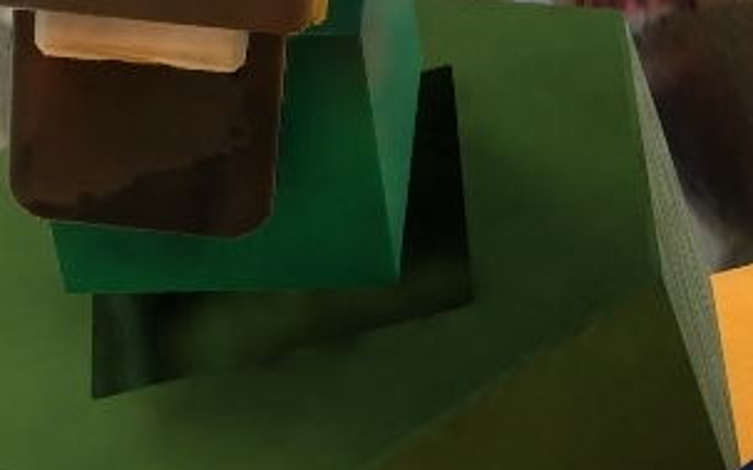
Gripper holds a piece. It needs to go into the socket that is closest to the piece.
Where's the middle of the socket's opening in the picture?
(276, 227)

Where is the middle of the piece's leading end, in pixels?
(247, 176)

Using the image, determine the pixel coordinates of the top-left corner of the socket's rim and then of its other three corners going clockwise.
(96, 157), (452, 63), (474, 304), (90, 401)

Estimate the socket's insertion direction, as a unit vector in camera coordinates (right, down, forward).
[0.31, 0.74, 0.60]

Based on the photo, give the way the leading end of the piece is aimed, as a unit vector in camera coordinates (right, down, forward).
[0.14, 0.71, 0.69]

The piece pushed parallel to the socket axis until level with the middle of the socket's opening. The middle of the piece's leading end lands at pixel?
(269, 230)

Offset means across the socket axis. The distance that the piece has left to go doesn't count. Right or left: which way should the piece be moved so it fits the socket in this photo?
right

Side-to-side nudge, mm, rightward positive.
0.7 mm

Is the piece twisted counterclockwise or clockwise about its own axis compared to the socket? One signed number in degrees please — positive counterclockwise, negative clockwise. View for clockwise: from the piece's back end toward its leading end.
-7.9

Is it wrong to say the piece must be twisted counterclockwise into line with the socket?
No

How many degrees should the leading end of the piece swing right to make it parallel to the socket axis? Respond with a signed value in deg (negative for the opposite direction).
8.7

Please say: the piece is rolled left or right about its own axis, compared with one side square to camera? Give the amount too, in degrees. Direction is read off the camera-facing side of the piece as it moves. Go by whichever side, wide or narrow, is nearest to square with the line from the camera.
Left, 13.0 deg

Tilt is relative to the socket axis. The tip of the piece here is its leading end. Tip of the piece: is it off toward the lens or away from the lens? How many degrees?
Away from the lens, 7.1°

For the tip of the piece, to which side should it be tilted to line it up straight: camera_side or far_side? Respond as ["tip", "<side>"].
["tip", "camera_side"]

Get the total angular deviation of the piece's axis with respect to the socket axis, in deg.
11.2 deg
